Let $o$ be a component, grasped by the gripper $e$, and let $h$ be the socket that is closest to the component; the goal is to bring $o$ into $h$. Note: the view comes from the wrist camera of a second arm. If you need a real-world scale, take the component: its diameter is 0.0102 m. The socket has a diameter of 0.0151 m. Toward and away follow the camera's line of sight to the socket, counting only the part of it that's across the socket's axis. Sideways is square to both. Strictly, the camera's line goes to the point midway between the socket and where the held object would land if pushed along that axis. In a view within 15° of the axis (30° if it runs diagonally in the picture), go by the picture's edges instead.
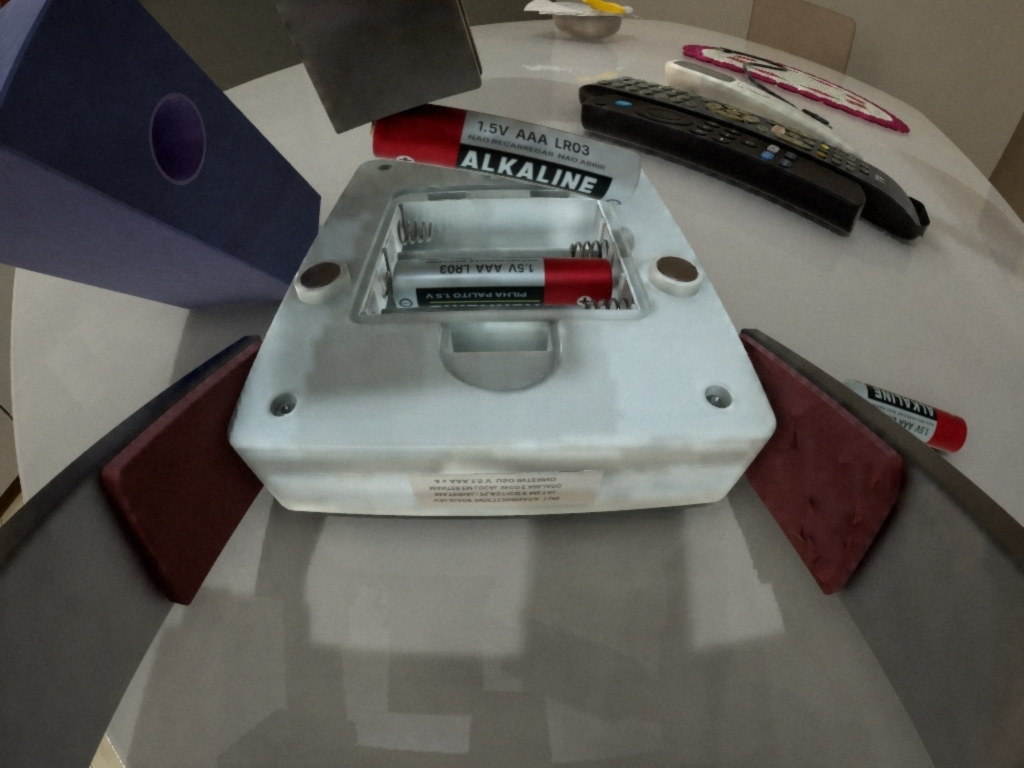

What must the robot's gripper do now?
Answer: Tilt the component's back end 13° toward the top of the picture and 4° toward the viewer, pivoting on its leading end. Shift the component 5.0 mm toward the top of the picture and 6.7 mm toward the viewer. Then slide it straight in.

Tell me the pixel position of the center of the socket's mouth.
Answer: [179, 138]

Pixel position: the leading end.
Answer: [372, 127]

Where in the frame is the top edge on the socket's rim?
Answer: [174, 96]

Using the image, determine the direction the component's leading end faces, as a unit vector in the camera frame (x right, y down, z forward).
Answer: [-0.97, -0.13, -0.21]

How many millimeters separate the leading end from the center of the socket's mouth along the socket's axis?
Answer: 32.9 mm

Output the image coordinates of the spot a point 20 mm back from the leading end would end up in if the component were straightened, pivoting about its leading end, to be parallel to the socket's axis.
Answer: [496, 118]

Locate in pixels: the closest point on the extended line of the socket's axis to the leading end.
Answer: [358, 97]

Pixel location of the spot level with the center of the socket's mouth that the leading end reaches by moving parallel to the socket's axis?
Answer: [204, 158]
